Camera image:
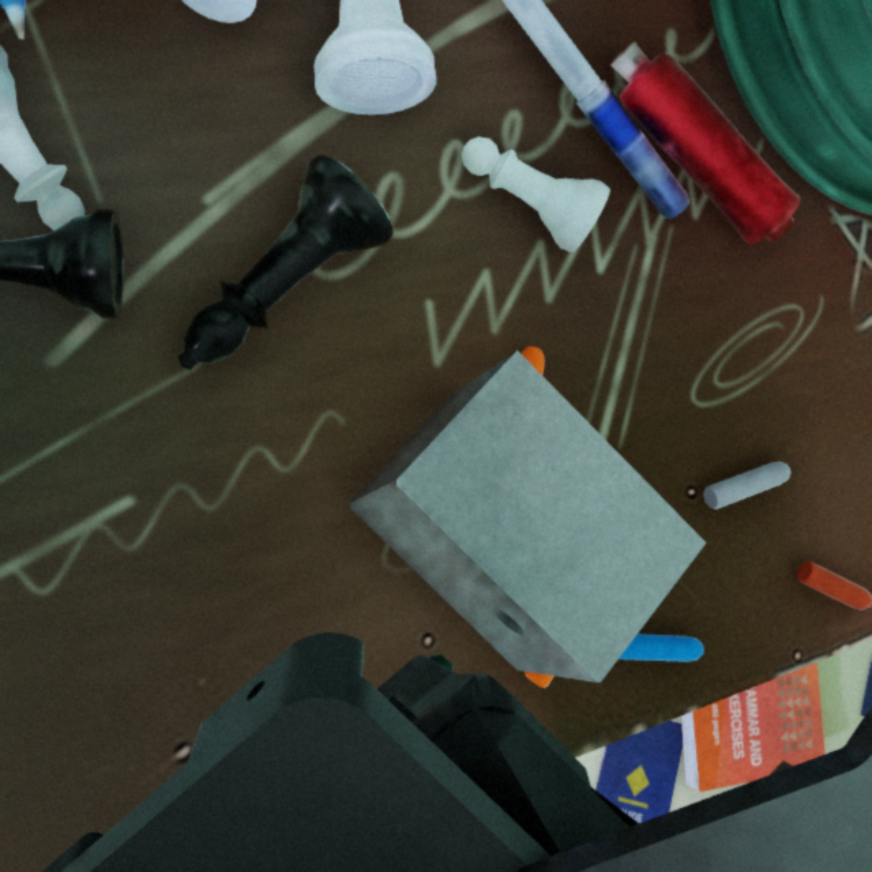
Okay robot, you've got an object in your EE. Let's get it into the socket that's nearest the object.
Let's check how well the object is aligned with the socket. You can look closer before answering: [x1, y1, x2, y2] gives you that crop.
[400, 540, 550, 690]
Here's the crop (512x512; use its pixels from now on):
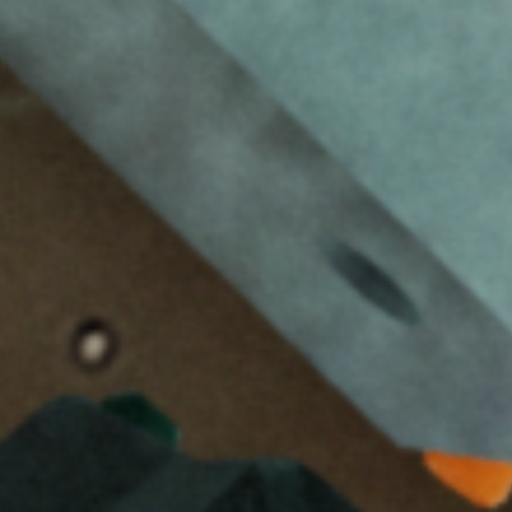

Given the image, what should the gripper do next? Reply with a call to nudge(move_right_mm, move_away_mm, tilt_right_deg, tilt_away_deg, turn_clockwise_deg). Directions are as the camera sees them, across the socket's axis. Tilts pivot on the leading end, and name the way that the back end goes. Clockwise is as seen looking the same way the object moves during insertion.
nudge(4.8, 4.3, 2, -5, 0)

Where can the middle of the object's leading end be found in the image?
[157, 411]

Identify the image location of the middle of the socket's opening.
[368, 280]

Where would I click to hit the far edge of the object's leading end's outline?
[155, 414]

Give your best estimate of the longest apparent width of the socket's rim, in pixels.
137 px

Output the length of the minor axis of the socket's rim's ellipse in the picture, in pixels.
33 px

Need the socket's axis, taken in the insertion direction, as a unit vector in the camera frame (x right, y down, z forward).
[0.64, -0.69, 0.33]

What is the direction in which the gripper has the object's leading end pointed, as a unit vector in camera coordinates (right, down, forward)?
[0.67, -0.71, 0.23]

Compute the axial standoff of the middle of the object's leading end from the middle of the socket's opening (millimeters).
15.7 mm

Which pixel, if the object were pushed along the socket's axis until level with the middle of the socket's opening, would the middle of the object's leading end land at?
[319, 216]
